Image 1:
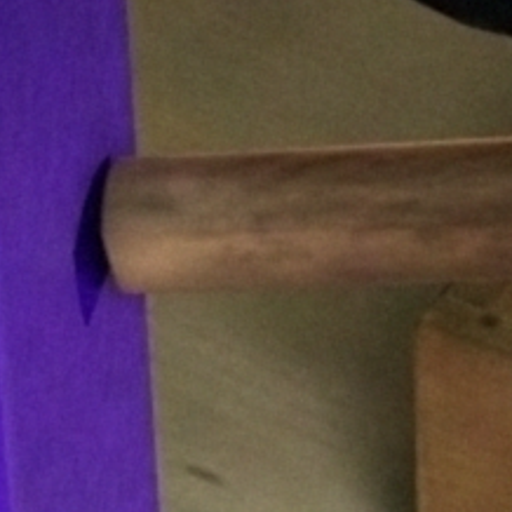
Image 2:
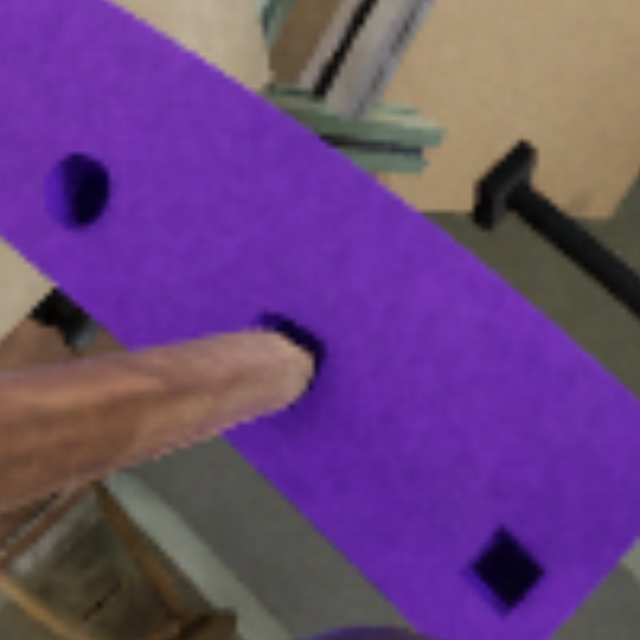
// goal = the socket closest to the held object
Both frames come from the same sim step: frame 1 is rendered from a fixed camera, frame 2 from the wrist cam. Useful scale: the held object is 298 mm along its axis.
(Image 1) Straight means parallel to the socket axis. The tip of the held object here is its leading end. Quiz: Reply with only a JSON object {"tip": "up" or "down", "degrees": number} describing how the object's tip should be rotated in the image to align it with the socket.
{"tip": "up", "degrees": 9}
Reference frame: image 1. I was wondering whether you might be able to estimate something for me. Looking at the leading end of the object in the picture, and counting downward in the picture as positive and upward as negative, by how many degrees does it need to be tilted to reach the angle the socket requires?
-9°
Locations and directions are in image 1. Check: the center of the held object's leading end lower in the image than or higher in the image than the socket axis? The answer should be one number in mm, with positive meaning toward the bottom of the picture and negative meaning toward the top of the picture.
-1.9
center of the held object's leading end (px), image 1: x=113, y=226
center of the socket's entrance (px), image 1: x=94, y=240
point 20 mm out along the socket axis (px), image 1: x=267, y=264
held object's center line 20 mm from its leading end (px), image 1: x=287, y=221
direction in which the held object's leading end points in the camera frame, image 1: [-0.98, 0.02, 0.21]
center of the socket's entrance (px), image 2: x=278, y=359
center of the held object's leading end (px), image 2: x=277, y=367
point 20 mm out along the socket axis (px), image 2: x=239, y=348
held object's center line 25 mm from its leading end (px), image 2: x=231, y=377
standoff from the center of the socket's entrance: 2.0 mm
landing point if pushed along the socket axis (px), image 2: x=280, y=368
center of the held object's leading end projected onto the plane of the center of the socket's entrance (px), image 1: x=96, y=224
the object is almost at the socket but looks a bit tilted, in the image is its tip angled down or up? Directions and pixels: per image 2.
its tip is angled up.
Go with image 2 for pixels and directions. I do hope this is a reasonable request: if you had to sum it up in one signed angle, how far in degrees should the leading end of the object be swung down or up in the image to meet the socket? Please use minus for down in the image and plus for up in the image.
-8°
